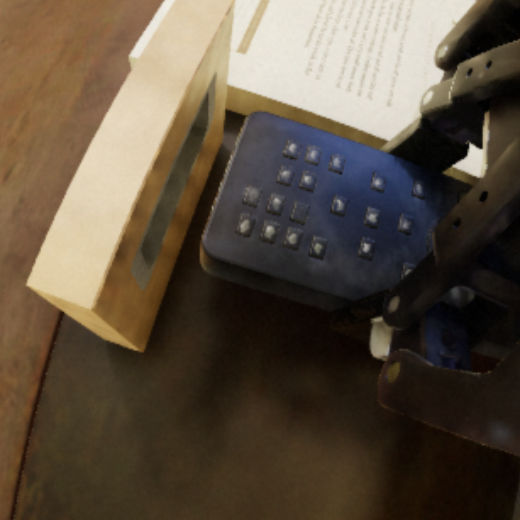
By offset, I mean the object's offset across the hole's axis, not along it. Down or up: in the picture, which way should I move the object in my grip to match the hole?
down
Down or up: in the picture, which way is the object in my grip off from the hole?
up
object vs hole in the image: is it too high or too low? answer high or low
high
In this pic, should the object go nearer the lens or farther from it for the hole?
Nearer
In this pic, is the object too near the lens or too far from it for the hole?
Too far
